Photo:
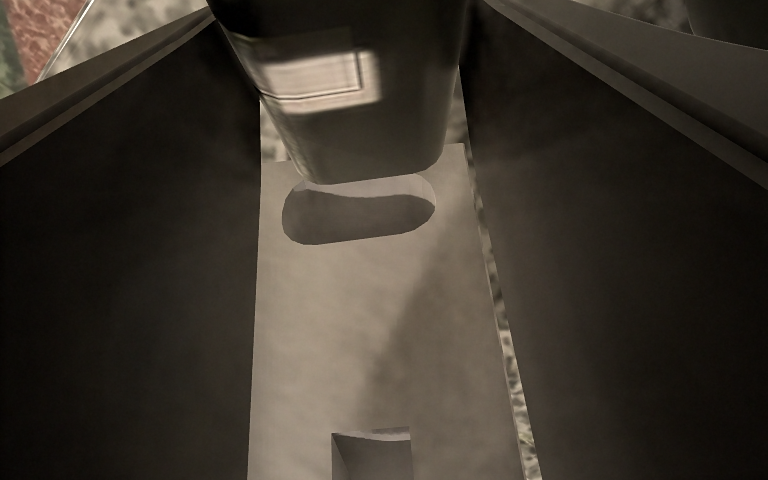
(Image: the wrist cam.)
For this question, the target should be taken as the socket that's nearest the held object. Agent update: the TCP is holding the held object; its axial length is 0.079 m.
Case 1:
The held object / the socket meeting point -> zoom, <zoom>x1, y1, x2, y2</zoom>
<zoom>200, 0, 590, 390</zoom>
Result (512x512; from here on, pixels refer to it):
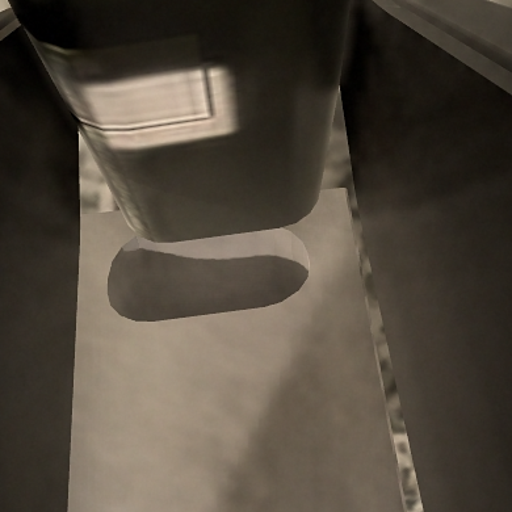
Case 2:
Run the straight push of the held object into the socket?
Not yet. Swing the held object's rear end 23° away from the camera, pivoting on its leading end. Shift the held object 3.3 mm left. Then slide it straight in.
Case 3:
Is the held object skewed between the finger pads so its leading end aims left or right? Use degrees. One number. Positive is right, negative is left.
-1
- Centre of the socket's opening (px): [207, 268]
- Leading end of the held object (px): [221, 191]
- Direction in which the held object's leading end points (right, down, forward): [0.04, 0.22, 0.97]
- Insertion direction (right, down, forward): [0.08, 0.58, 0.81]
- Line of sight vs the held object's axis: 21°
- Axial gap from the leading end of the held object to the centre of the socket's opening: 14.0 mm
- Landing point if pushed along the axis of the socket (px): [231, 262]
